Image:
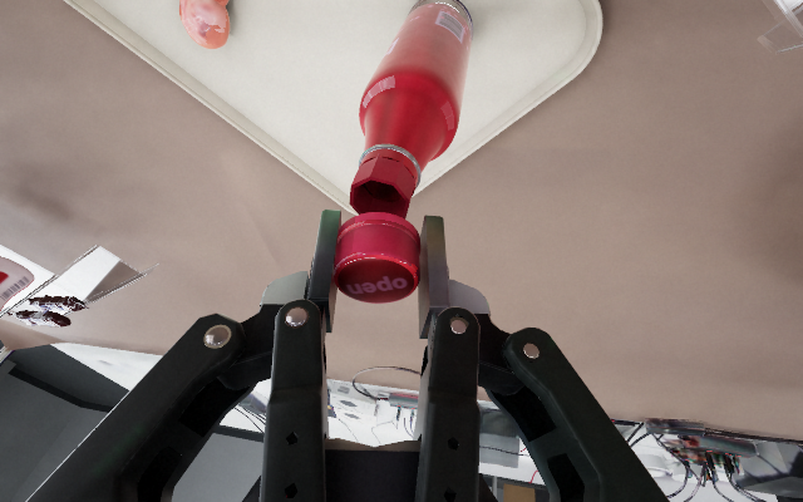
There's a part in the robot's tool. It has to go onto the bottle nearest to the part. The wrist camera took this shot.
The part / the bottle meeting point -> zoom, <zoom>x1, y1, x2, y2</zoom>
<zoom>300, 150, 450, 300</zoom>
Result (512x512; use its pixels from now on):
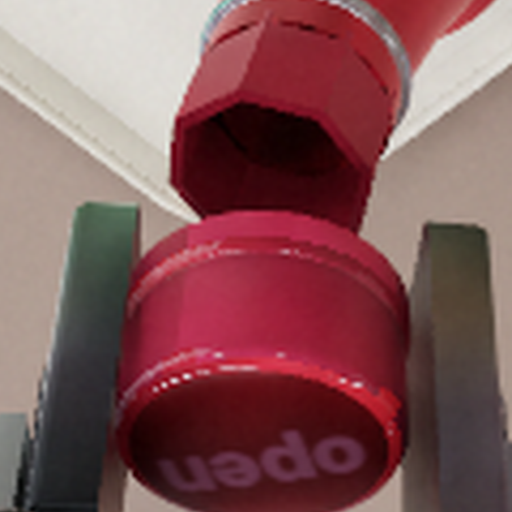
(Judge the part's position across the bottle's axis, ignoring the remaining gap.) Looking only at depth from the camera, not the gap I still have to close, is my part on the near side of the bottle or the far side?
It's on the far side.
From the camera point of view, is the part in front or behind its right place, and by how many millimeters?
Behind, 1.7 mm
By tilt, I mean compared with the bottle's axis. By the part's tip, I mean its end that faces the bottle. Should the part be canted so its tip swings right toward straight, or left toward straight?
Right
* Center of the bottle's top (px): (268, 179)
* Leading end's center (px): (268, 314)
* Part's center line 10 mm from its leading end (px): (263, 391)
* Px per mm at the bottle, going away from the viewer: 6.6
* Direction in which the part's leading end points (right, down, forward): [0.01, -0.76, 0.65]
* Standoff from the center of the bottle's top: 17.0 mm
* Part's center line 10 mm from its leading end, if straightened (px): (244, 389)
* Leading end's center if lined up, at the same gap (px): (230, 289)
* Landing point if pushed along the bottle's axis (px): (303, 203)
